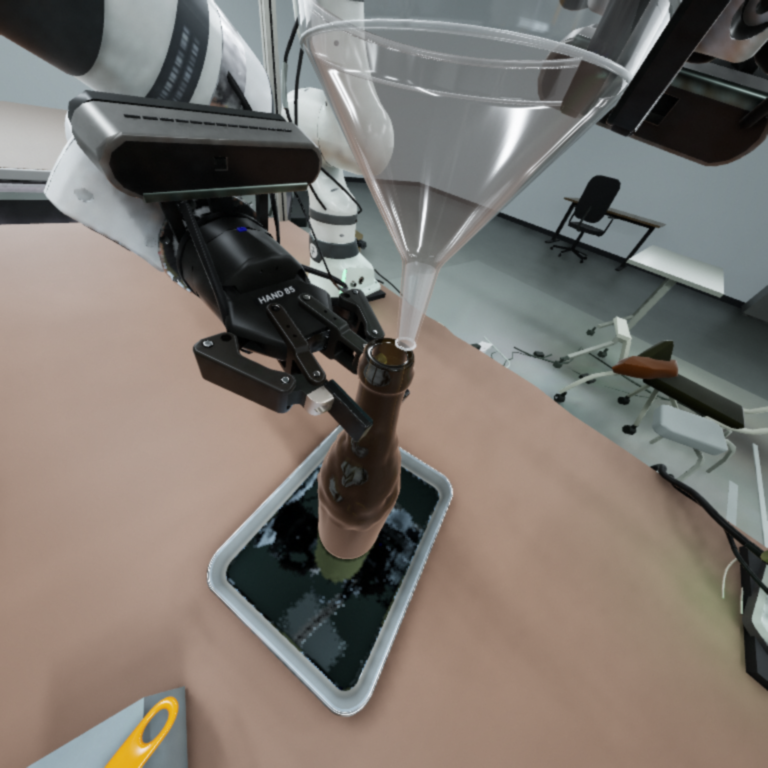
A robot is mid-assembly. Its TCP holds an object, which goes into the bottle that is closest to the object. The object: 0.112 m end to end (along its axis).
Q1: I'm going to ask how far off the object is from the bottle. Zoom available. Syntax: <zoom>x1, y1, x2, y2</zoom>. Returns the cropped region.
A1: <zoom>340, 270, 450, 380</zoom>
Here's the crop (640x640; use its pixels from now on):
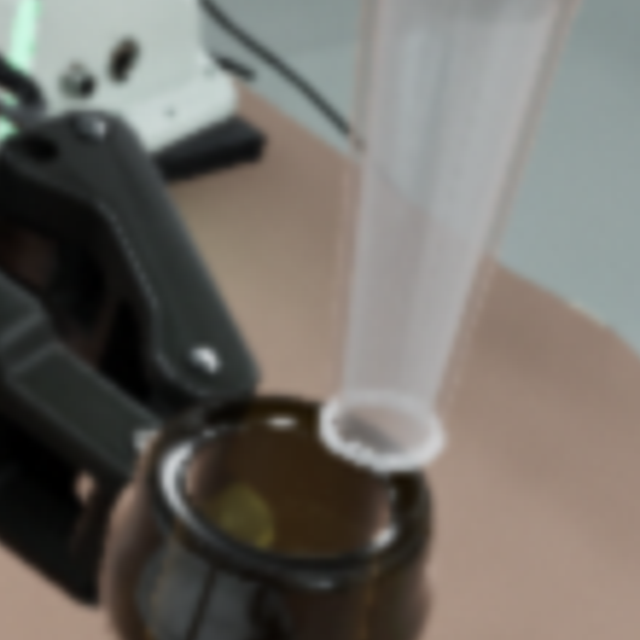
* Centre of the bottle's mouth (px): [290, 482]
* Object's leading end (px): [379, 435]
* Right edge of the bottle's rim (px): [393, 509]
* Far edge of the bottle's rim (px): [308, 423]
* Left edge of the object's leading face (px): [317, 423]
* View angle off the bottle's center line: 53°
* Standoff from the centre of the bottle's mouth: 2.4 mm
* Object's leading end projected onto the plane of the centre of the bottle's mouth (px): [374, 455]
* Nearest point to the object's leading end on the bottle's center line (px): [295, 462]
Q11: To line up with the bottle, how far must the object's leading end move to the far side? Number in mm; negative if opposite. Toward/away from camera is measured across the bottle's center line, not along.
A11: -7.6
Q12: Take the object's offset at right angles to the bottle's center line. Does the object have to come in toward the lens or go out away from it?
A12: in
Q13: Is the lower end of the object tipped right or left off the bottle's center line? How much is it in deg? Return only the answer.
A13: Right, 4°
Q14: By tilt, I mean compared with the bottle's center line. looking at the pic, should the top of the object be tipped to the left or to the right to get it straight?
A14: right
